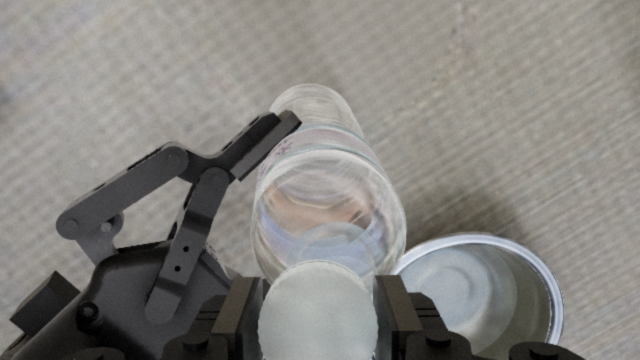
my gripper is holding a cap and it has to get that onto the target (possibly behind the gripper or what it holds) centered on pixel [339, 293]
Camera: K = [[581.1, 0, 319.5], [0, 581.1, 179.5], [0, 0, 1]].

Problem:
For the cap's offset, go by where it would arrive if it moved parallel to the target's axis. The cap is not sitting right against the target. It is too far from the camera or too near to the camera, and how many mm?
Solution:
Too near to the camera, by 1.7 mm.
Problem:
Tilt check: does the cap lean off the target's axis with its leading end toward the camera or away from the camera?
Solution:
Away
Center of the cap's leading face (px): [318, 316]
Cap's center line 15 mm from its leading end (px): [317, 329]
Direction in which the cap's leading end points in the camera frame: [0.02, 0.02, 1.00]
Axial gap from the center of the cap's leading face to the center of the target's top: 13.1 mm
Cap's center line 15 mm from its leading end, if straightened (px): [321, 349]
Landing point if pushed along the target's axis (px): [315, 292]
